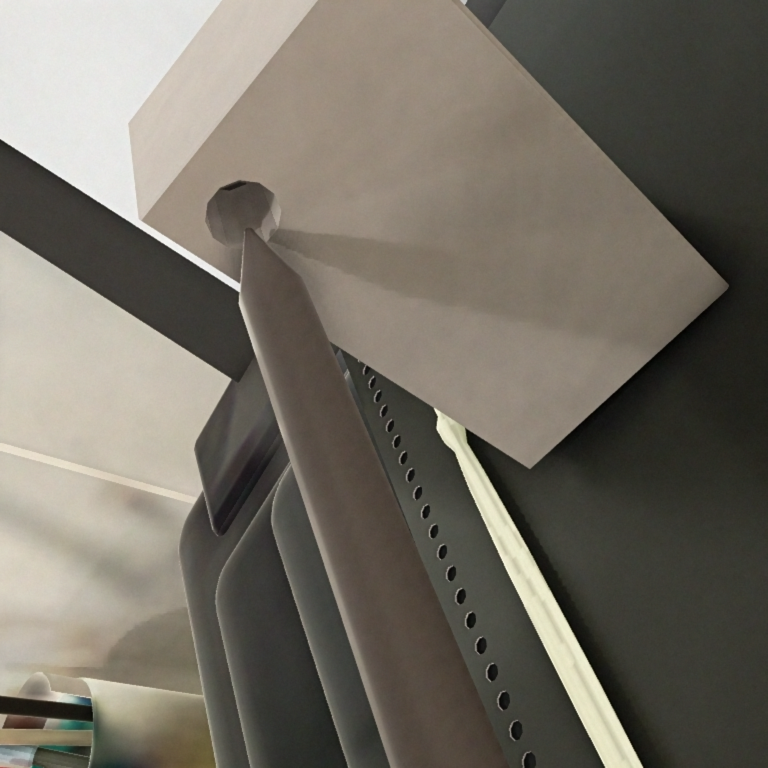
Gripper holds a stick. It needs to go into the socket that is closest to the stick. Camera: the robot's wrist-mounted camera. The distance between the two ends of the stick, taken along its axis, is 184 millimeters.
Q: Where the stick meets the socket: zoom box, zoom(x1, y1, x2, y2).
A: zoom(80, 80, 370, 370)
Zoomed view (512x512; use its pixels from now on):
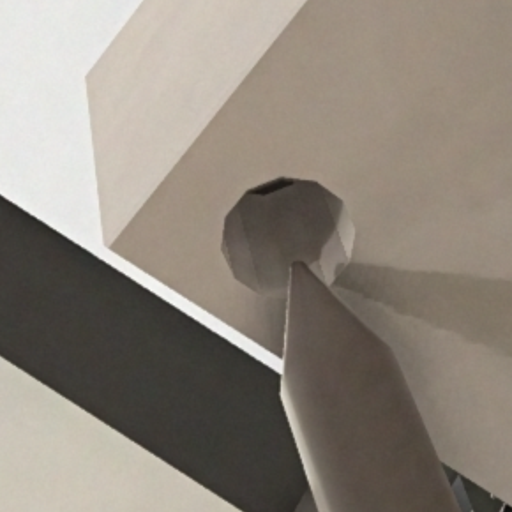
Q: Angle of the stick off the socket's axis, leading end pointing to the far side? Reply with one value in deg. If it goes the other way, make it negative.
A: -7
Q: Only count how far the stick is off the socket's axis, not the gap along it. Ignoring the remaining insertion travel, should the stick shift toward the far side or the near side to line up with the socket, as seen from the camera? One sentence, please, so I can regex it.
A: It should shift toward the near side.
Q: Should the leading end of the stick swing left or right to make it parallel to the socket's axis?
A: Right
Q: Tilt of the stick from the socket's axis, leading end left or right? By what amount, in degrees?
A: Left, 2 degrees
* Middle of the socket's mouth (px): (288, 239)
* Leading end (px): (297, 264)
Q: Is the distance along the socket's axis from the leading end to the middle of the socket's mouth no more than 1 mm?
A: Yes
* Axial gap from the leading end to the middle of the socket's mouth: 0.5 mm
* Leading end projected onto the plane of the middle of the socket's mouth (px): (296, 261)
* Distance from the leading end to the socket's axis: 1.8 mm
